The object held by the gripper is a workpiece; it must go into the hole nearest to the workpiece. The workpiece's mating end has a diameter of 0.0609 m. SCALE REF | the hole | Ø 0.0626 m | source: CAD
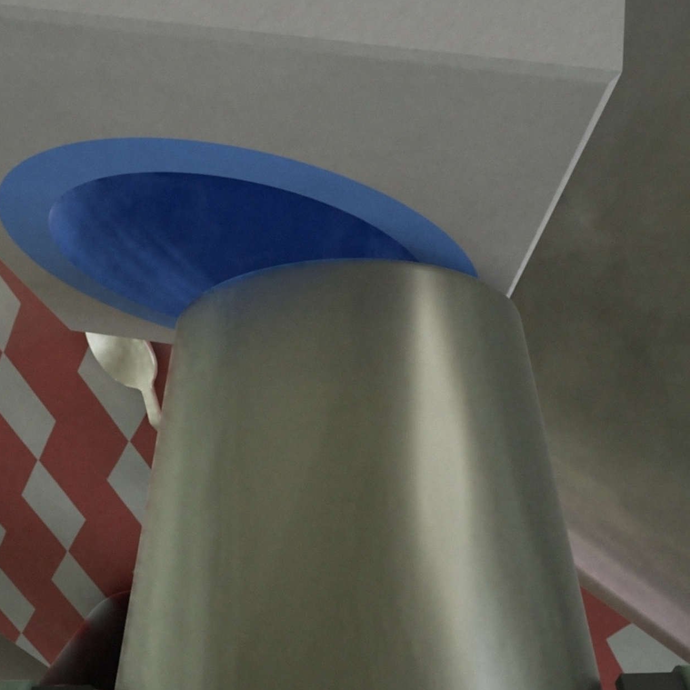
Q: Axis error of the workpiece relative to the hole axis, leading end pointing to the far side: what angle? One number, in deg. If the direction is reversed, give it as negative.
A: 4

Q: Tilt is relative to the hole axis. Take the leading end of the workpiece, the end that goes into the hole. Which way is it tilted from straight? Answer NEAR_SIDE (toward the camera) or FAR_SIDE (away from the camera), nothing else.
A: FAR_SIDE

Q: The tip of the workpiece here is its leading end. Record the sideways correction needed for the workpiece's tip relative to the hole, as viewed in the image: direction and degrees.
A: Right, 9°

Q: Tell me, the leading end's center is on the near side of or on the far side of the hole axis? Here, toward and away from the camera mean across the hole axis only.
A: near side

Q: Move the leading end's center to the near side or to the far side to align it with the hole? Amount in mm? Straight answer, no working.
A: far side, 3 mm

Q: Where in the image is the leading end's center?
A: (347, 336)

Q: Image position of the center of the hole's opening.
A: (242, 274)

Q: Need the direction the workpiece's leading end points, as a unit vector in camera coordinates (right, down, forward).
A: [-0.02, -0.93, 0.37]

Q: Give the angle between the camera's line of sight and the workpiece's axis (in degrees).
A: 68°

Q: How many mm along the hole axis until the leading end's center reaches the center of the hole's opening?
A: 9 mm

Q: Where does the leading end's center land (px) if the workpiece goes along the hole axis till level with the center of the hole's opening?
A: (355, 287)

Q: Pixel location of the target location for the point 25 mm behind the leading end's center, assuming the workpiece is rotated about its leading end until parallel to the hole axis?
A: (323, 492)
